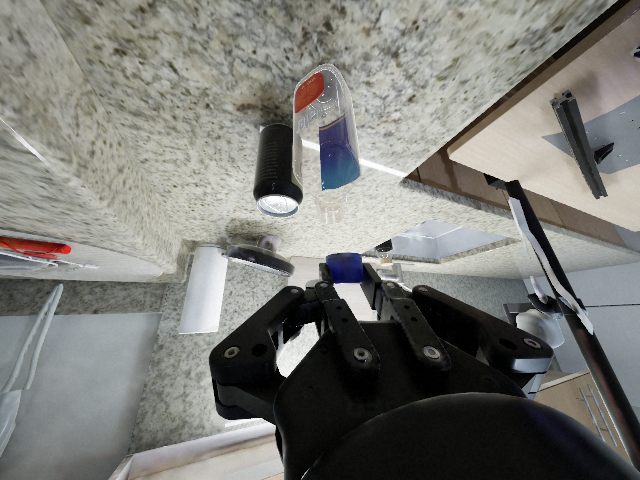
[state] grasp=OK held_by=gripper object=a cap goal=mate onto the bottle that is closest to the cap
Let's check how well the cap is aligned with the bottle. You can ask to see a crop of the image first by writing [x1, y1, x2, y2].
[280, 200, 400, 320]
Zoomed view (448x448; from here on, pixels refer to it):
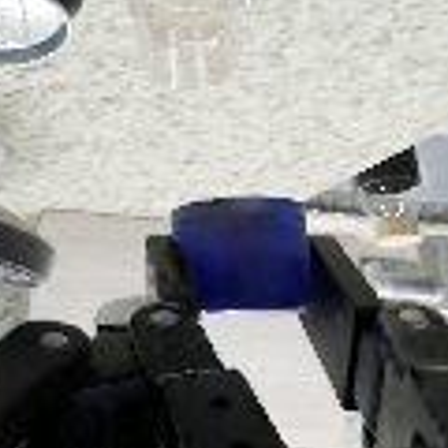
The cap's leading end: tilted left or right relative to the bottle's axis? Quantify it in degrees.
1 degree right
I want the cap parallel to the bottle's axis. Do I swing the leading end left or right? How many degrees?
1 degree left
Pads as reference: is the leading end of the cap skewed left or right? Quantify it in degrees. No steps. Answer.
1 degree left
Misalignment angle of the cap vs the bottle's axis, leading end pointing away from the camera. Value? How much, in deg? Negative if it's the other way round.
-5
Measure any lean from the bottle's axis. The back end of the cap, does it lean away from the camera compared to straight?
Yes
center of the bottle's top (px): (192, 68)
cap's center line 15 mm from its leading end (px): (241, 276)
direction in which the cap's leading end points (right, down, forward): [-0.03, -0.96, 0.29]
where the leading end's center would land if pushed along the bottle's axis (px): (224, 70)
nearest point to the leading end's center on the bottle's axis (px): (202, 209)
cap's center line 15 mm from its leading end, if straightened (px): (242, 275)
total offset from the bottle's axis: 8 mm
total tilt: 5 degrees
